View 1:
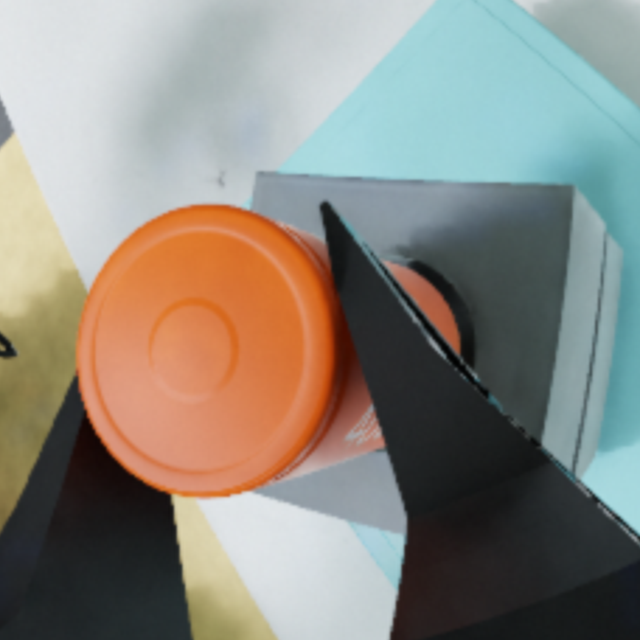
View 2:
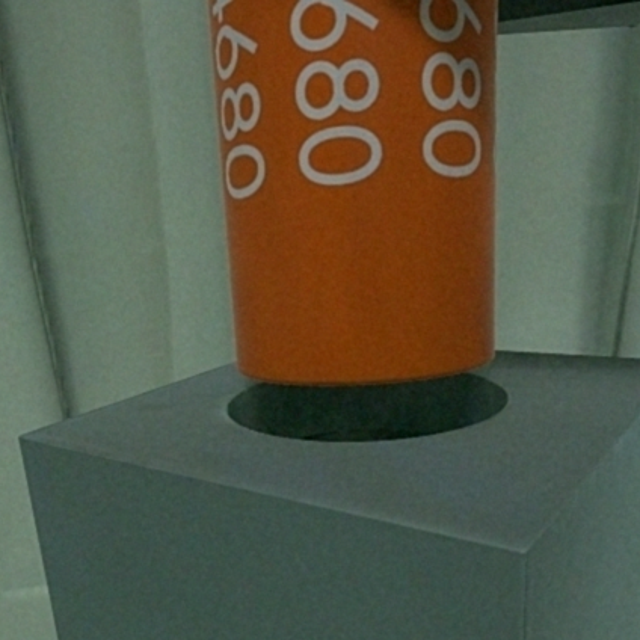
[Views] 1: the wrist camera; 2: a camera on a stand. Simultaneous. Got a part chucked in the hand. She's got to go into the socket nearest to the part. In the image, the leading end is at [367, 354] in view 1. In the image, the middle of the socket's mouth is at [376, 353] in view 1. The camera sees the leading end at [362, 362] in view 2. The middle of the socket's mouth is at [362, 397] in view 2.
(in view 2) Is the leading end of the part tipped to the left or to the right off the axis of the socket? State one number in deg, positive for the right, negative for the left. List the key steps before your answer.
Leading end at [362, 362]
50 mm back along its center line: [351, 65]
If it were straight, that would be at [350, 61]
The difference has a component of 0.2 px to the right
At about 6.17 px/mm, that's 0.2 / 6.17 = 0.0 mm
Its back end leans asin(0.0 / 50) = 0° that way
Answer: 0
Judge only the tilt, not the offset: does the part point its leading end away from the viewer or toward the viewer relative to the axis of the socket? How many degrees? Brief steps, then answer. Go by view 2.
If it were straight, the part would be seen about 77° from end-on
It's seen about 81° from end-on
Its back end leans 81 - 77 = 4° away from the viewer, so its leading end points toward the viewer
Answer: Toward, 4°
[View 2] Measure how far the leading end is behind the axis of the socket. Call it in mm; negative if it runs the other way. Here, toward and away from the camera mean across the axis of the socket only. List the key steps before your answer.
View 2: leading end at [362, 362], socket at [362, 397]
View 1: leading end at [367, 354], socket at [376, 353]
Let g be the gap along the axis, d the offset away from view 2's camera, and s the offset to the right in view 2
s ≈ 0.1 mm
In view 2 it looks 6.3 mm out along the axis: 0.96 g + 0.27 d = 6.3
In view 1 it looks 2.2 mm out along the axis: 0.38 g - 0.88 d - 0.29 s = 2.2
Solving: g = 6.5 mm, d = 0.3 mm
Answer: 0.3
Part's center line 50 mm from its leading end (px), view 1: [278, 353]
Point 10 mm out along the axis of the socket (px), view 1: [361, 354]
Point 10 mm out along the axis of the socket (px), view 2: [360, 344]
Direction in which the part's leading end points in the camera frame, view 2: [0.08, 0.97, 0.24]
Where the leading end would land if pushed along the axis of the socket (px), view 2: [363, 396]
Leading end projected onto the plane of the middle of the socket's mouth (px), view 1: [377, 353]
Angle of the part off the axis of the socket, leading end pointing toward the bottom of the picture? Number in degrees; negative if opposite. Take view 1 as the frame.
1
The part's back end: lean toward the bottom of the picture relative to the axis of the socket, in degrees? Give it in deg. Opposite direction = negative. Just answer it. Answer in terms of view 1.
-1
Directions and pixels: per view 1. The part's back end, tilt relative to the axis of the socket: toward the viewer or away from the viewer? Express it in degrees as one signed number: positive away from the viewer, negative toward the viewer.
-4
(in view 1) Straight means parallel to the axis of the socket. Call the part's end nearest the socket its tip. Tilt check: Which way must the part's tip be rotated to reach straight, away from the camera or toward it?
The tip must be rotated 4° toward the camera.
